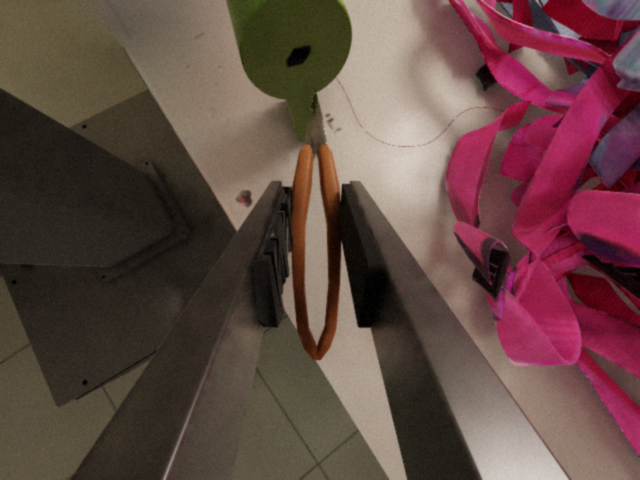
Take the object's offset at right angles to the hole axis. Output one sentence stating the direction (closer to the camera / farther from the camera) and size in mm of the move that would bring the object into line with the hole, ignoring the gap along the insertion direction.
Move it 6.8 mm closer to the camera.

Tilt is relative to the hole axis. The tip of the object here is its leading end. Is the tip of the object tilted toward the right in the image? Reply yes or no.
yes

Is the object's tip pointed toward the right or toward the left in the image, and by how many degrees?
Toward the right, 14°

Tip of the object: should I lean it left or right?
Left.

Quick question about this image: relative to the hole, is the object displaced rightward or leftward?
It's displaced rightward.
